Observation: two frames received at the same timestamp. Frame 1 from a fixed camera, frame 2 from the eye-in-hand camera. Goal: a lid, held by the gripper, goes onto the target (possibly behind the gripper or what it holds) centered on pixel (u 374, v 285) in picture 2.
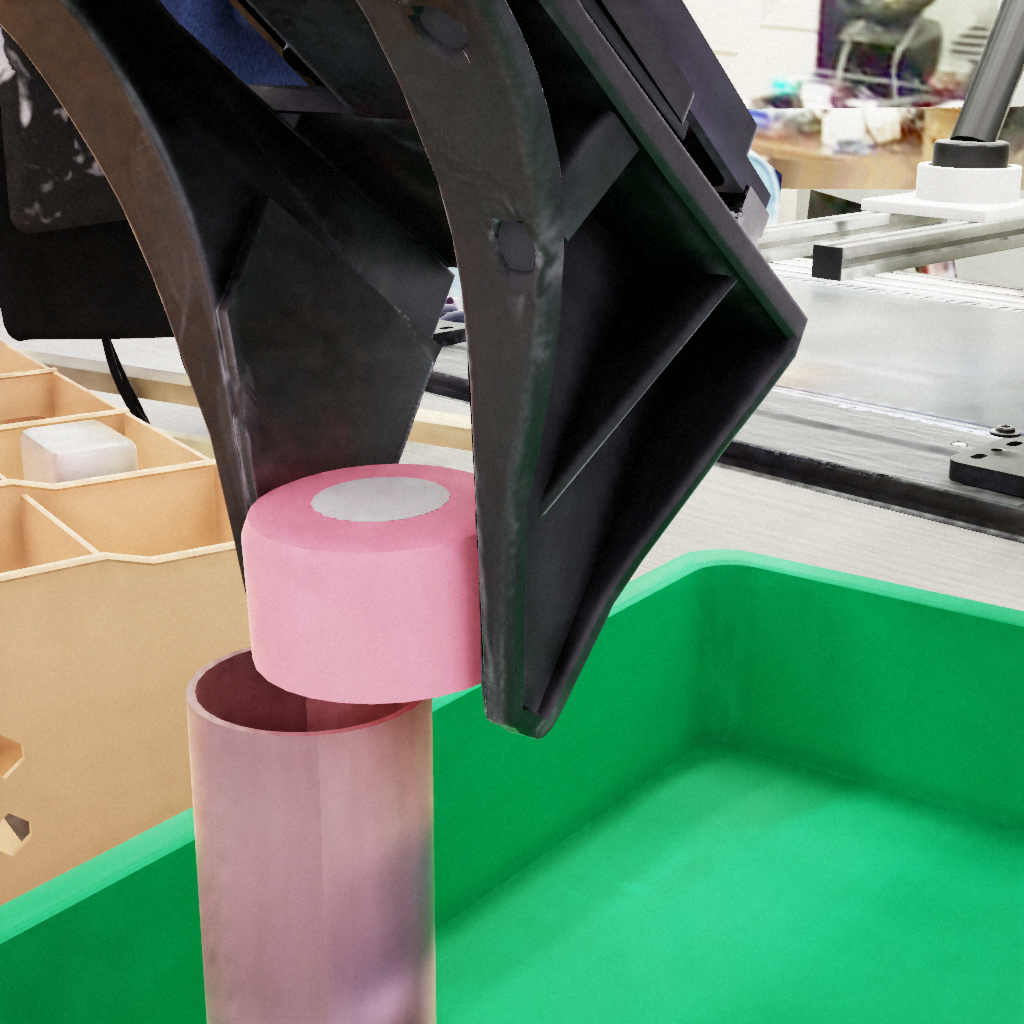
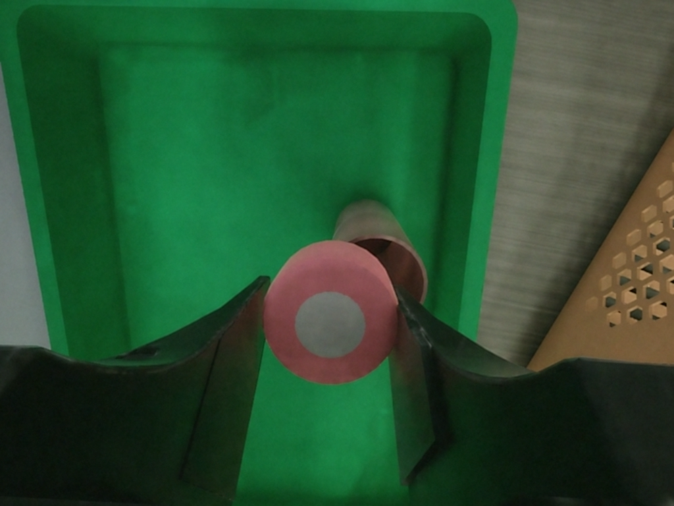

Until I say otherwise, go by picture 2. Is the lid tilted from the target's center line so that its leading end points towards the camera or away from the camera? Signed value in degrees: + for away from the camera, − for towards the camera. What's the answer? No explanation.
3

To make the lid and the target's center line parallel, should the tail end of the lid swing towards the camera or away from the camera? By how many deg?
3° away

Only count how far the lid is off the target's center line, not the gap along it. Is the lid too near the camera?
No

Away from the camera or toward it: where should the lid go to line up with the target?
Toward it

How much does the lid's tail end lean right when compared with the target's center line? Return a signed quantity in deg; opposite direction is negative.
1

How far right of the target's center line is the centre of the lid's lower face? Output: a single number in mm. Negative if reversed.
-16.0

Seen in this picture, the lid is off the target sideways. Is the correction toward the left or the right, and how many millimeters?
Toward the right, 16.0 mm

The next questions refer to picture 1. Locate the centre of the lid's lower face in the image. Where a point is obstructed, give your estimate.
(389, 643)

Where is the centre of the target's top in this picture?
(310, 683)

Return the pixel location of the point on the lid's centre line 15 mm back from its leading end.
(384, 557)

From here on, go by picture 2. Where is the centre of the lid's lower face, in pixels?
(333, 299)

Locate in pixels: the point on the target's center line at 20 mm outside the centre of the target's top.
(378, 304)

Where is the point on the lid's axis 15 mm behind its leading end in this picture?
(331, 313)

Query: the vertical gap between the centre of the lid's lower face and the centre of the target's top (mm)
10.3

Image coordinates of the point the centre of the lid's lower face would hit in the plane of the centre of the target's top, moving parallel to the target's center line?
(334, 289)

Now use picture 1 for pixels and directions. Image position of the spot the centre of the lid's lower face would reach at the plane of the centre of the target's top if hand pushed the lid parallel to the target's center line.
(391, 701)

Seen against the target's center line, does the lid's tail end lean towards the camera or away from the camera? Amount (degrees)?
2° towards

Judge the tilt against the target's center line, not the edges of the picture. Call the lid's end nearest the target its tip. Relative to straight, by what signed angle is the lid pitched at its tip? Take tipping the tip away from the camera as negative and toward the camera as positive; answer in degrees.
-2°
